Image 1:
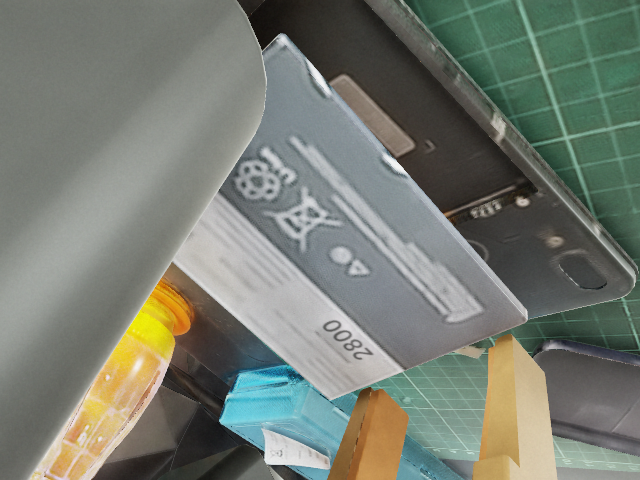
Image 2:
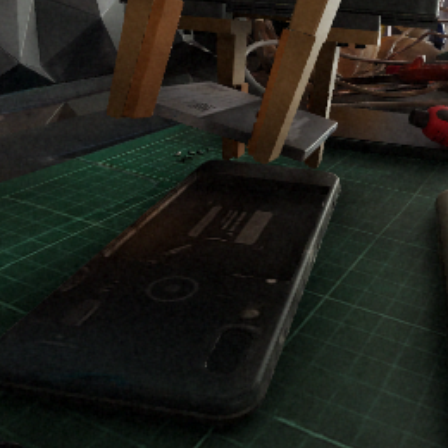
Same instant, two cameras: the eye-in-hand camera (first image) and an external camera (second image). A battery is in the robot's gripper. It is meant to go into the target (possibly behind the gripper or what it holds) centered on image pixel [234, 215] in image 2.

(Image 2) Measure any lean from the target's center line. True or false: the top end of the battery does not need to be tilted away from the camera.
True
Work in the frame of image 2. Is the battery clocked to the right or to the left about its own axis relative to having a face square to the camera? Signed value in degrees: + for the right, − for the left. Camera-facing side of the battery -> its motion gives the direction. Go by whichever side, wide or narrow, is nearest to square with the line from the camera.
-14
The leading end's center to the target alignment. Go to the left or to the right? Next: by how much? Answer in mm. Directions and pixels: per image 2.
left, 3 mm
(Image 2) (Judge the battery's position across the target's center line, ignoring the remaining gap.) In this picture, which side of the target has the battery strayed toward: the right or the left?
It has strayed toward the right.
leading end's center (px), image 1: [313, 250]
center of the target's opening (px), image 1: [349, 142]
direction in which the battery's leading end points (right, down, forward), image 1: [0.24, -0.60, 0.76]
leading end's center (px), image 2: [245, 118]
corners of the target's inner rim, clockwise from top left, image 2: [98, 255], [196, 170], [330, 186], [291, 281]
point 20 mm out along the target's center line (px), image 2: [235, 166]
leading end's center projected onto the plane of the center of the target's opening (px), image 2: [242, 215]
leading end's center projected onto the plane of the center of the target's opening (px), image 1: [355, 135]
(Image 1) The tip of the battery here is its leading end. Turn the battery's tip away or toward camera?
toward
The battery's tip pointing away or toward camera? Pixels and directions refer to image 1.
away
